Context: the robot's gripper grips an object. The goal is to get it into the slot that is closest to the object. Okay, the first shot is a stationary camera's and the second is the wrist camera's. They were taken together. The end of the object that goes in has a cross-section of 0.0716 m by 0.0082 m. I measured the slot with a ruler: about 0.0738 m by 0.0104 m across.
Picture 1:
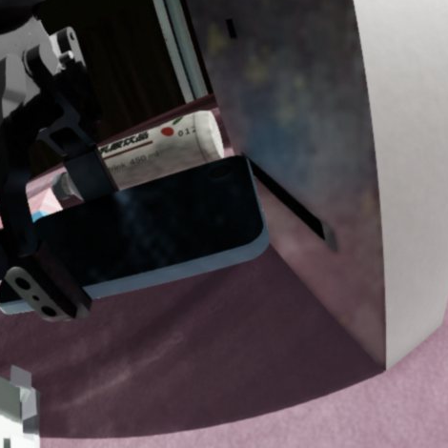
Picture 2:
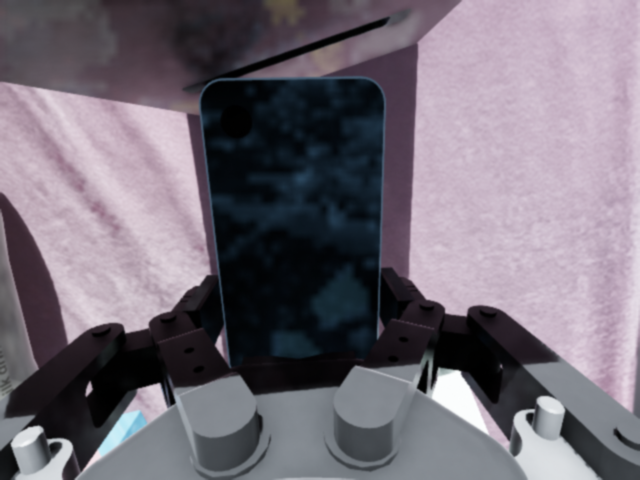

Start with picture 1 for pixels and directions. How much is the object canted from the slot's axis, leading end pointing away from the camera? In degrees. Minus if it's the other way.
-12
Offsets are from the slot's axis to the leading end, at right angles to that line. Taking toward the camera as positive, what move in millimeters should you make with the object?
1.7 mm
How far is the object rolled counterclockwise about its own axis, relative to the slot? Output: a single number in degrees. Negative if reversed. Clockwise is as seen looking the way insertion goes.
-3
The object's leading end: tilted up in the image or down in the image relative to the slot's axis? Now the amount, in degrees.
10° down
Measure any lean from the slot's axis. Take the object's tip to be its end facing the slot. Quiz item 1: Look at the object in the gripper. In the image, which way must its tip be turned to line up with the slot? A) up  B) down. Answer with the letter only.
A
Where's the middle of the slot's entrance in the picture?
(278, 191)
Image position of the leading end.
(258, 192)
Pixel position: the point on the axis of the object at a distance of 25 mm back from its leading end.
(205, 208)
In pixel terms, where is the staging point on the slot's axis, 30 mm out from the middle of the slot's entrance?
(218, 221)
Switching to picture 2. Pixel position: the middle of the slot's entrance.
(294, 53)
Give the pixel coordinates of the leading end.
(292, 78)
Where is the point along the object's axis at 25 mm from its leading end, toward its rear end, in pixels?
(295, 146)
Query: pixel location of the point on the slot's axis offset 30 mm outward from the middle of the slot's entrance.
(317, 132)
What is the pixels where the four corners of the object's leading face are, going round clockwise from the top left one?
(207, 77), (373, 74), (369, 79), (213, 81)
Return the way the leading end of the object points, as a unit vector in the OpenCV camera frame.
[-0.03, -0.96, -0.28]
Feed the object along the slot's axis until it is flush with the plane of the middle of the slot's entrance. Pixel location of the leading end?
(284, 55)
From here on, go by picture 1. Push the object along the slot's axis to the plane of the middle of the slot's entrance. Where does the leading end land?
(273, 185)
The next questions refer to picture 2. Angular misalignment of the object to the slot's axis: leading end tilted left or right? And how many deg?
16° right
